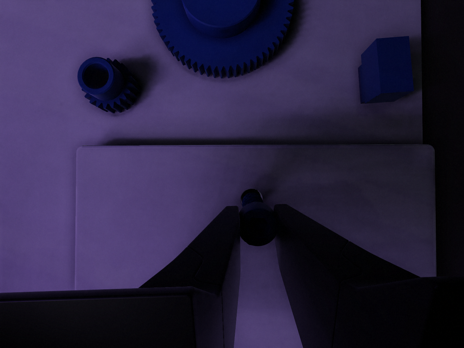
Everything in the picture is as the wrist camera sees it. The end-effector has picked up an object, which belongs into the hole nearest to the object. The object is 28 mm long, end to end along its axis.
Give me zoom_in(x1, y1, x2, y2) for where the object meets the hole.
zoom_in(200, 140, 300, 240)
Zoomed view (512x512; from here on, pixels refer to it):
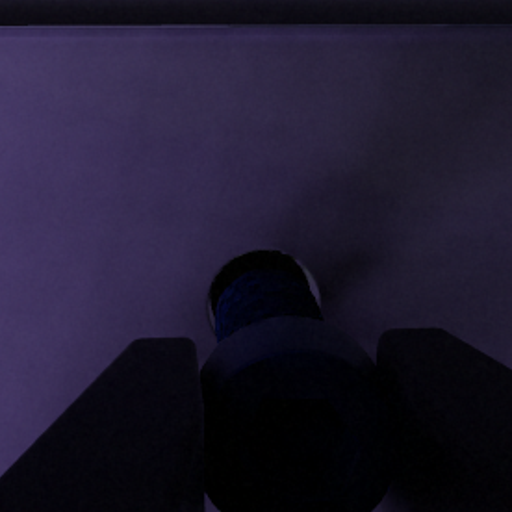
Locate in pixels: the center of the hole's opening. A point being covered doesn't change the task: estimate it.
(264, 305)
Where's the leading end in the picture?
(266, 316)
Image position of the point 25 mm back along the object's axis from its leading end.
(293, 425)
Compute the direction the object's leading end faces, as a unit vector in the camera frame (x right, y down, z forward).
[-0.01, -0.19, 0.98]
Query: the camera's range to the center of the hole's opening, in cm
13.6 cm
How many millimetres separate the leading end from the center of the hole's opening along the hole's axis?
Unclear from nearly end-on: about 0 to 9 mm. A side view would settle it.
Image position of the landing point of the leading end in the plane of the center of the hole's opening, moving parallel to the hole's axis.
(264, 312)
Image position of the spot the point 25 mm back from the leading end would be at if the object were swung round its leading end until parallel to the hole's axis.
(275, 340)
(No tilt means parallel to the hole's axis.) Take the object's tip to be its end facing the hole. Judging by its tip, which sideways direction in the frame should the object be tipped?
Right
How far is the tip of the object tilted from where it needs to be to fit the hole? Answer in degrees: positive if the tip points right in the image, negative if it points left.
-2.5°
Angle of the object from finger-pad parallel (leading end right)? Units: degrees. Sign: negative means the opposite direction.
0.6
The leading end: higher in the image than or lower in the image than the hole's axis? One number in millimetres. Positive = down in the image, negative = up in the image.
1
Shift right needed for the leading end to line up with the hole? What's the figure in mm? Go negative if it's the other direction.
0
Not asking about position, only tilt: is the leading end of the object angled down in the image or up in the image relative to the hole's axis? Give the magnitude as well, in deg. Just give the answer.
Up, 12.4°
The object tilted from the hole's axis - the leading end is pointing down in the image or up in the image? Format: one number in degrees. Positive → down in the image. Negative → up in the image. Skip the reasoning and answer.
-12.4
